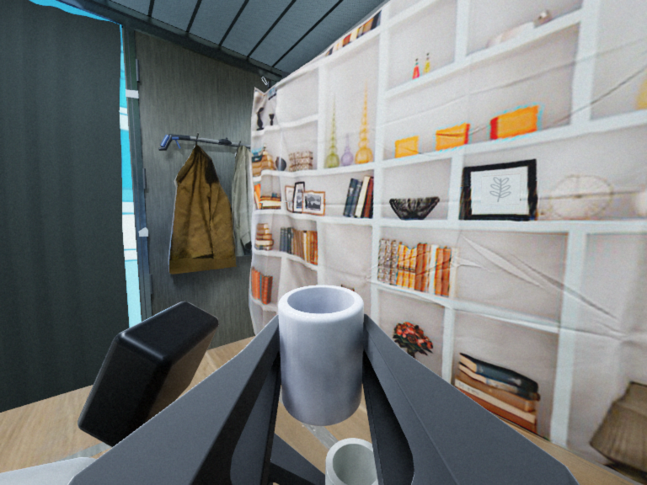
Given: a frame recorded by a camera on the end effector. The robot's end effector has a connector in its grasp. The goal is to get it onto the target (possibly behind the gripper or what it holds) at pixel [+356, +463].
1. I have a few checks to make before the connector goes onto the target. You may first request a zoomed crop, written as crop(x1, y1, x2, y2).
crop(170, 195, 460, 485)
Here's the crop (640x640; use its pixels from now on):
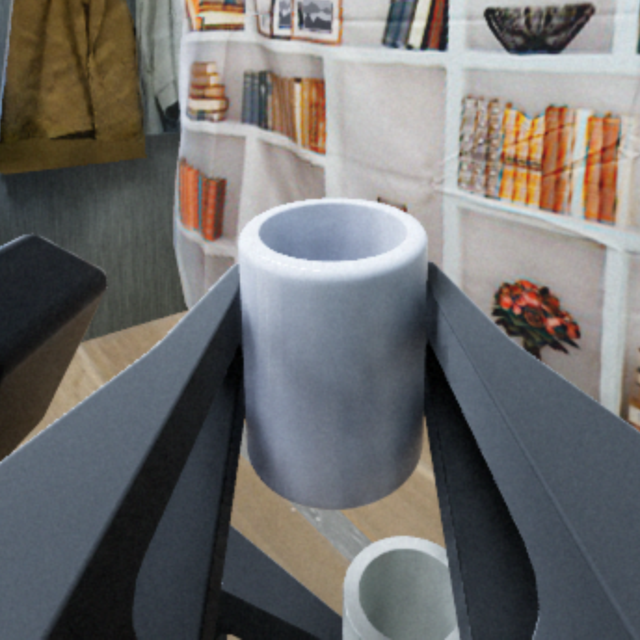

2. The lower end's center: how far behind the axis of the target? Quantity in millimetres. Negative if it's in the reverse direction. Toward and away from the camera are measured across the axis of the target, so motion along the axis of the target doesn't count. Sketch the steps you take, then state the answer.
Lower end at [335, 436], target at [410, 591]
Gap along the axis ≈ 29.9 mm
Pushed straight on, it lands at [336, 582]
Its miss has a component of 6.3 px away from the viewer
Scale that way ≈ 4.78 px/mm
Offset = 6.3 / 4.78 = 1.3 mm
=> 1.3

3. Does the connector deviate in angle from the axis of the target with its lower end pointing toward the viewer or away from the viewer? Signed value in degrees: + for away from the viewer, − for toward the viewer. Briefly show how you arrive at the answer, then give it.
If it were straight, the connector would be seen about 55° from end-on
It's seen about 49° from end-on
Its rear end leans 55 - 49 = 6° toward the viewer, so its lower end points away from the viewer
=> 6

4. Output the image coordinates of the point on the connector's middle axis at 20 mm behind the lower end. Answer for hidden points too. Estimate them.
[334, 341]

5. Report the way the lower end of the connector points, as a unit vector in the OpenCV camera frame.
[0.01, 0.98, 0.18]

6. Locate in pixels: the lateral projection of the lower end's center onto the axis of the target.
[410, 443]

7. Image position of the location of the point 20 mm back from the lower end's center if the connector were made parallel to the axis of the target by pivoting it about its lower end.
[334, 335]
